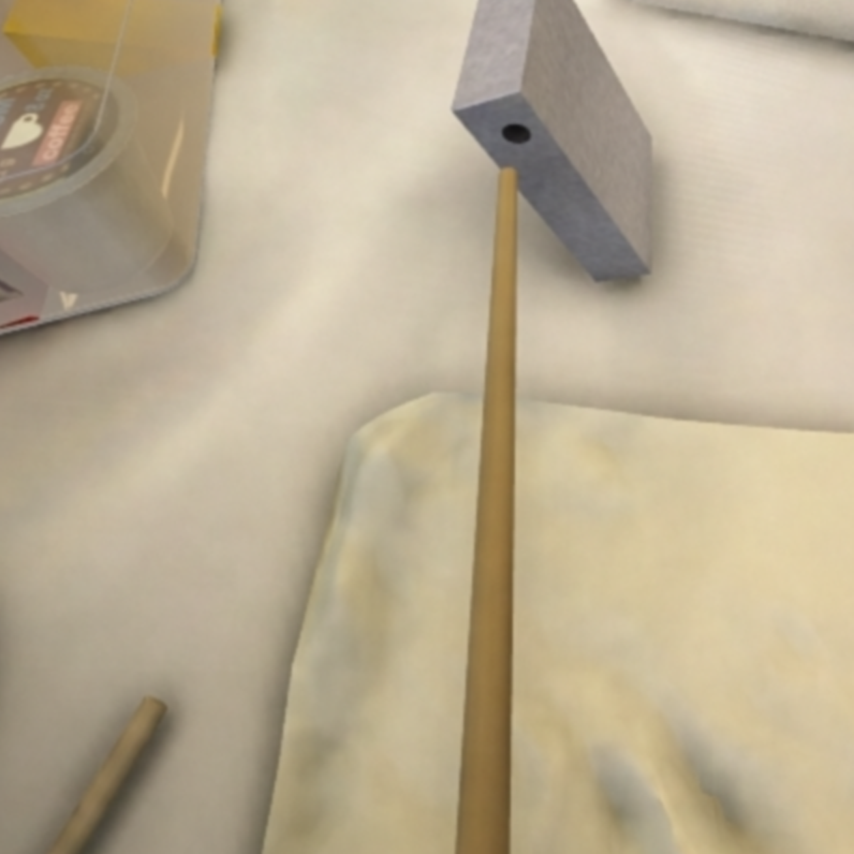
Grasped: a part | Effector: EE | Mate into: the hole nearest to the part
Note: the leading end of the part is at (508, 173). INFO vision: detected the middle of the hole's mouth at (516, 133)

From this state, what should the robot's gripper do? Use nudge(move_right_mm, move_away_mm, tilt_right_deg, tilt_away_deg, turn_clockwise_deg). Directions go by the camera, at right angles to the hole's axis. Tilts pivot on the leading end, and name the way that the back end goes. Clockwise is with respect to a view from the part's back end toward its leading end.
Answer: nudge(0.3, -3.3, -5, 10, 0)
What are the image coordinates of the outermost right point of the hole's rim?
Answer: (531, 136)
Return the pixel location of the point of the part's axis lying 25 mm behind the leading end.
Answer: (504, 274)
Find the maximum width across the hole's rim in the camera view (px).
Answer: 30
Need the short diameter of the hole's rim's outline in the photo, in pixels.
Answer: 19
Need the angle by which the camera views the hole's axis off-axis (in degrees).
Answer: 50
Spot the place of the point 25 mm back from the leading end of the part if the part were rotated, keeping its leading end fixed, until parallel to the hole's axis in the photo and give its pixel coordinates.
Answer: (489, 286)
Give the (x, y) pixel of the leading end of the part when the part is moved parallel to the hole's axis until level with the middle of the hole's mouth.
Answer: (513, 144)
